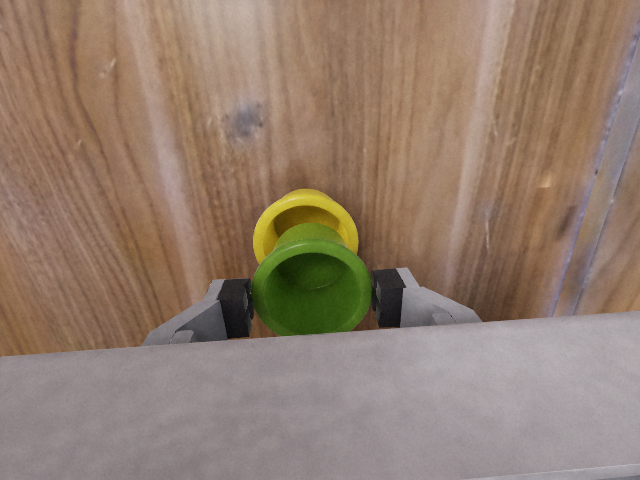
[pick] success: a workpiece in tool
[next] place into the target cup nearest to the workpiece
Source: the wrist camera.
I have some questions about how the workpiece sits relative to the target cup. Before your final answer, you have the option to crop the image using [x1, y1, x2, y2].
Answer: [210, 160, 370, 320]
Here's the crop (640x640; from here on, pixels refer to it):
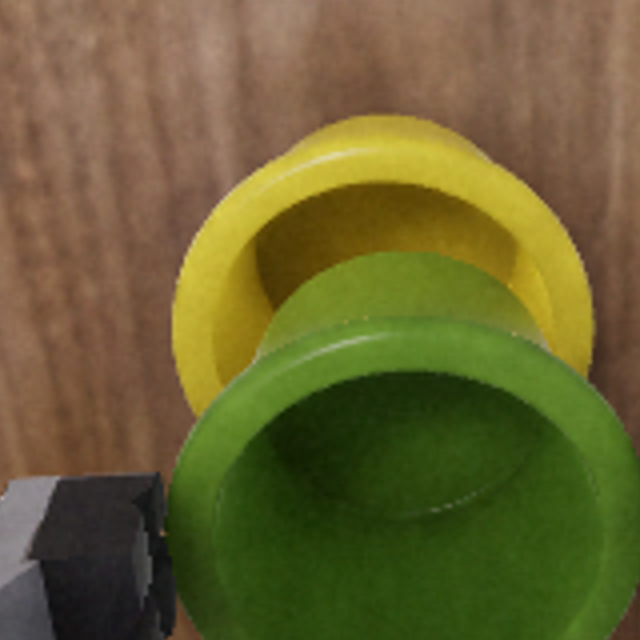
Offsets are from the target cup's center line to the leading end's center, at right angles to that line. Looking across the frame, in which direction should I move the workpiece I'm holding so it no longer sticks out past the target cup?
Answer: To the left.
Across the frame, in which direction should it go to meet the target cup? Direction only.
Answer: left
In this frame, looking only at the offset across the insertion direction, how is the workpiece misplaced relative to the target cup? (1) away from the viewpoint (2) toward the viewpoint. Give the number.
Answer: 1
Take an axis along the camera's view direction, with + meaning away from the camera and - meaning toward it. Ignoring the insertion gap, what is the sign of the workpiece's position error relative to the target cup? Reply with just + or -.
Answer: +
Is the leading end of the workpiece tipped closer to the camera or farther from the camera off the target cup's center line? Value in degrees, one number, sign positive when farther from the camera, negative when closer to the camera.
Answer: 0
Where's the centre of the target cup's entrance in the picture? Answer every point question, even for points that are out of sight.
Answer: [384, 346]
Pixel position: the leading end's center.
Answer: [403, 389]
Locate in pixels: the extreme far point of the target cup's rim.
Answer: [383, 493]
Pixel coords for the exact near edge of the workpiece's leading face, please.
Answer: [405, 248]
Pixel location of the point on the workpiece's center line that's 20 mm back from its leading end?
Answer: [406, 467]
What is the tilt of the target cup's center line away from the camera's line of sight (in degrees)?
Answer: 25
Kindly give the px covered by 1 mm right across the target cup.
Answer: 7.7
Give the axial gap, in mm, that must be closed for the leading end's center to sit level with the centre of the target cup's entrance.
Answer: 1.5 mm
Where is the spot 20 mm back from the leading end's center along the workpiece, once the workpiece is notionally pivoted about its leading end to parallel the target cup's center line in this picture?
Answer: [404, 468]
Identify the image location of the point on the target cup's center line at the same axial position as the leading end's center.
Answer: [383, 351]
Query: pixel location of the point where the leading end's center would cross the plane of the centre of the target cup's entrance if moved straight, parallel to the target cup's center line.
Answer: [403, 383]
